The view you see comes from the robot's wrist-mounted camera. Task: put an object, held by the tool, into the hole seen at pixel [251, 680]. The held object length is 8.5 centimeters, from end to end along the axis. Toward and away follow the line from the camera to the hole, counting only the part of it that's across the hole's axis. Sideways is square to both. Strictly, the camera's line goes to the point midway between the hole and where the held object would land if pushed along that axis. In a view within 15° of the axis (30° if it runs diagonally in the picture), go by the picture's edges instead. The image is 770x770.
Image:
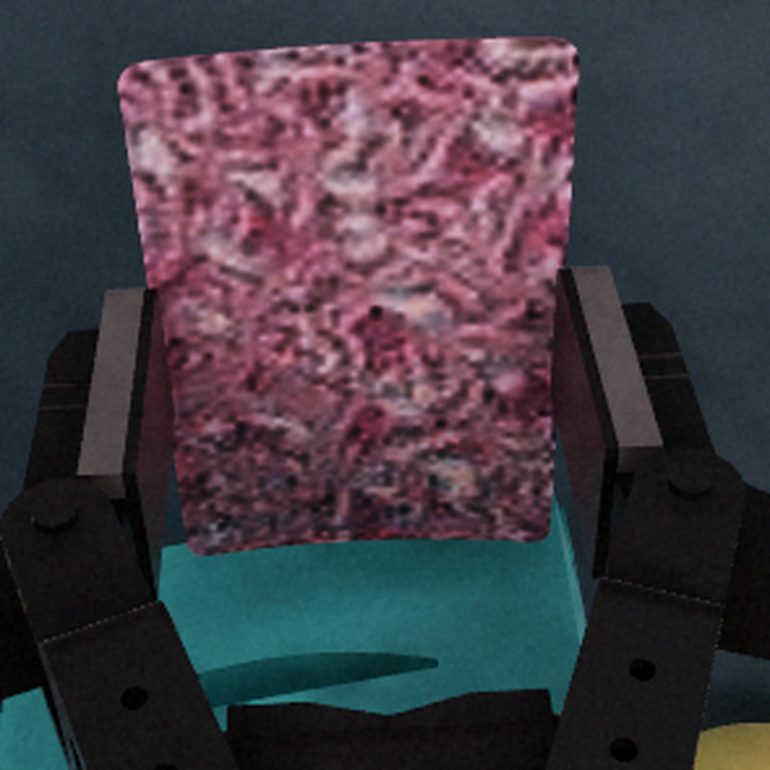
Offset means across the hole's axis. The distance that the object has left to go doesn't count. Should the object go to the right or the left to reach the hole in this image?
The left

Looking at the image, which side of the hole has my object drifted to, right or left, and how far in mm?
Right, 25.3 mm

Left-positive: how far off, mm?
-25.3 mm

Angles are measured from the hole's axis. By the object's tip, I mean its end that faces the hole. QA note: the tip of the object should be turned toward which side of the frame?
Right

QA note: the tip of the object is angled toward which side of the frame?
Left

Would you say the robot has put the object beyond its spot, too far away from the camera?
Yes

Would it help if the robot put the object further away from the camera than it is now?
No

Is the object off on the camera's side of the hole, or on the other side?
the other side
